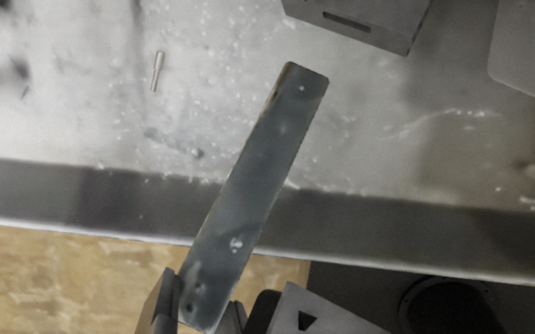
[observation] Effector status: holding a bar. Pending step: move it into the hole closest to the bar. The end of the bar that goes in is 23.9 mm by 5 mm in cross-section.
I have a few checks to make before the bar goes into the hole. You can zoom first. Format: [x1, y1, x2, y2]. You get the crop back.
[160, 0, 450, 290]
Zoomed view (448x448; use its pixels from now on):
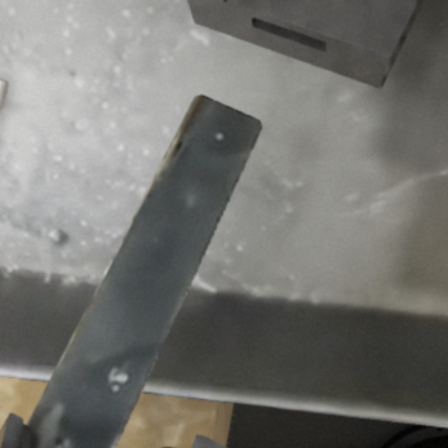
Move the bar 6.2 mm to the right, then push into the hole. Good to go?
No. Twist the bar 6.6° anticlockwise, as seen from its back end. Then make that move, and slide it straight in.
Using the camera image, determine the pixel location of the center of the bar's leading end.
(230, 107)
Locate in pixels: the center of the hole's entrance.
(288, 34)
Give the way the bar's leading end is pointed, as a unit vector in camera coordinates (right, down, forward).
[0.43, -0.90, 0.07]
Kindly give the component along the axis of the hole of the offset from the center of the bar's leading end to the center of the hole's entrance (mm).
28.7 mm
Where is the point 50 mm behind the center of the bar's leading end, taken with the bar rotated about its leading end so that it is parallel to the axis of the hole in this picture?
(158, 253)
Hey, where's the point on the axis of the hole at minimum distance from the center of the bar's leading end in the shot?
(248, 116)
